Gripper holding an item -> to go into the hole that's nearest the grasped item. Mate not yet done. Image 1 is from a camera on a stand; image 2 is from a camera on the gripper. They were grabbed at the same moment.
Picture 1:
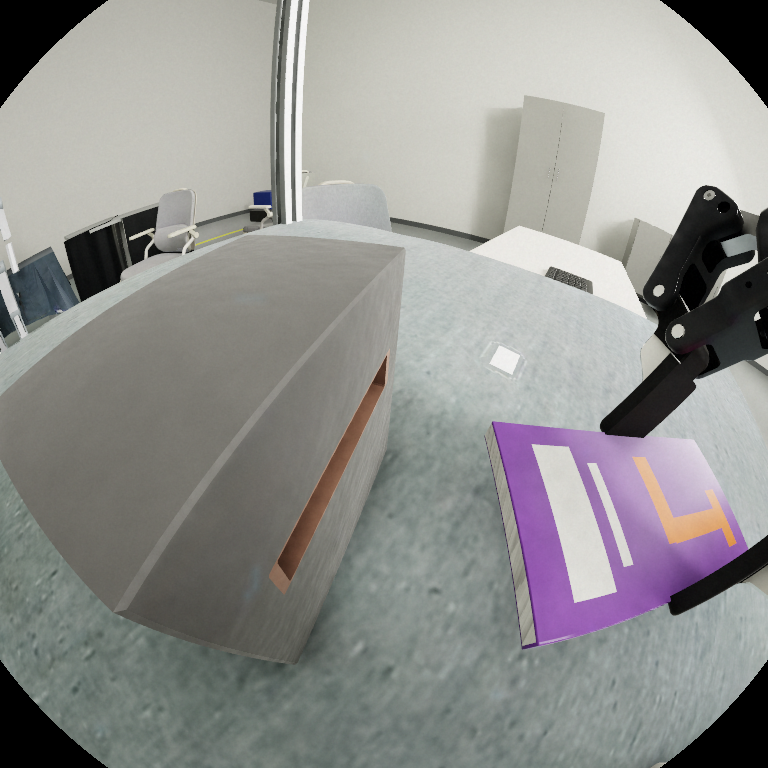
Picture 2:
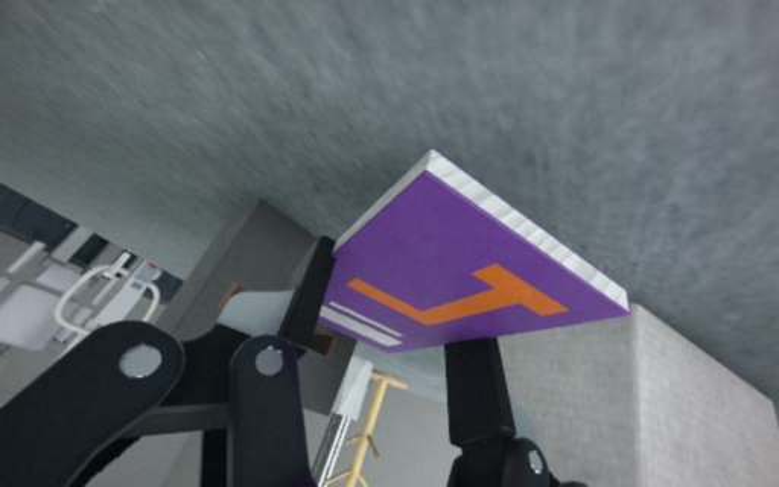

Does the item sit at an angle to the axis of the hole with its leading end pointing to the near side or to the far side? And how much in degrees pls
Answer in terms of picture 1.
14° to the near side
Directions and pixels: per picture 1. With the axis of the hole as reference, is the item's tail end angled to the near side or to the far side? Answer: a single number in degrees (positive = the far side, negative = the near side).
14
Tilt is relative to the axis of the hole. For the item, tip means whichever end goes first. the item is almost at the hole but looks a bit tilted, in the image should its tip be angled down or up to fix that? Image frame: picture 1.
its tip should be angled up.
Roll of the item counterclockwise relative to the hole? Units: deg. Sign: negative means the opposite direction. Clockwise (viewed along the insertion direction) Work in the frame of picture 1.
0
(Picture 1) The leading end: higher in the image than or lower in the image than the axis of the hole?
lower
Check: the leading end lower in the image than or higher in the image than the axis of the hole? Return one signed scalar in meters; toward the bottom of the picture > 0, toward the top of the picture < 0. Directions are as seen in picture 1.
0.0076
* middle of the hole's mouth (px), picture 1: (346, 449)
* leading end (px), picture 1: (509, 522)
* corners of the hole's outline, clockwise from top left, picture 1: (387, 354), (384, 386), (290, 581), (276, 562)
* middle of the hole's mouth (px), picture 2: (285, 324)
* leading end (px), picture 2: (339, 324)
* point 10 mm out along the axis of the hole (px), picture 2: (293, 324)
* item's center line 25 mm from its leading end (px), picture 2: (362, 314)
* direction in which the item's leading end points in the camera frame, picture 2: [-0.51, 0.36, 0.78]
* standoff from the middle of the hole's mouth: 0.0434 m
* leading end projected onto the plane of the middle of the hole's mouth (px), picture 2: (297, 320)
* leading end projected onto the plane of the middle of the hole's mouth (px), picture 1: (338, 478)
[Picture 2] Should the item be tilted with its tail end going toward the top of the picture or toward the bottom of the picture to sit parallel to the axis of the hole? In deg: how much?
10° down
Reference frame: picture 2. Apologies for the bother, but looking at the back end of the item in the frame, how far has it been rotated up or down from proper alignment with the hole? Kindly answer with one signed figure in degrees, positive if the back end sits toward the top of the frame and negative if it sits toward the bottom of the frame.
+10°
